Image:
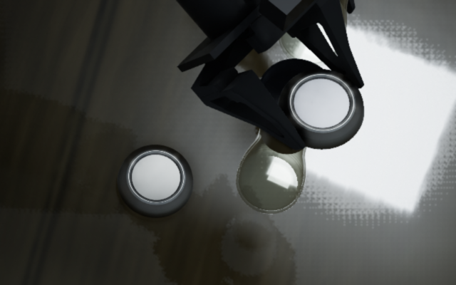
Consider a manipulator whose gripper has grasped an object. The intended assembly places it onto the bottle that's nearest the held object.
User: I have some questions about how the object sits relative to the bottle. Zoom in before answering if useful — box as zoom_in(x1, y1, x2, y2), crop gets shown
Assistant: zoom_in(220, 10, 450, 240)
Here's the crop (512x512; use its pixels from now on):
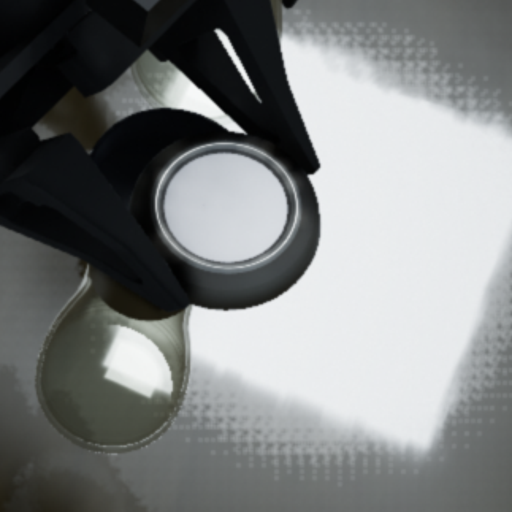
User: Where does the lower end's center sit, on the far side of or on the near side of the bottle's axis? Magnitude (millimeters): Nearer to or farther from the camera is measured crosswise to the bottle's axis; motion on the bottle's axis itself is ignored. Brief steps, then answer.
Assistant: Lower end at x=223, y=224, bottle at x=171, y=188
Gap along the axis ≈ 5.5 mm
Pushed straight on, it lands at x=221, y=230
Its miss has a component of 24.3 px to the near side
Scale that way ≈ 2.75 px/mm
Offset = 24.3 / 2.75 = 8.8 mm
=> near side, 8.8 mm
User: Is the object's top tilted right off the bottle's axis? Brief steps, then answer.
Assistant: Lower end at x=223, y=224
10 mm back along its center line: x=225, y=210
If it were straight, that would be at x=227, y=212
The difference has a component of 2.9 px left
At about 3.05 px/mm, that's 2.9 / 3.05 = 1.0 mm
Its top leans asin(1.0 / 10) = 6° that way, so its lower end points right
=> no
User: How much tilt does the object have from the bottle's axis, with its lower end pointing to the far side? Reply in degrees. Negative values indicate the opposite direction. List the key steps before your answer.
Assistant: If it were straight, the object would be seen about 24° from end-on
It's seen about 28° from end-on
Its top leans 28 - 24 = 4° to the far side, so its lower end points to the near side
=> -4
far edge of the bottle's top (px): x=197, y=111
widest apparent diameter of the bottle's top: 180 px
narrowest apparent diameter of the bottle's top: 162 px
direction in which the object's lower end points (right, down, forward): [-0.01, 0.44, 0.90]
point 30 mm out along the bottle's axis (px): x=182, y=152
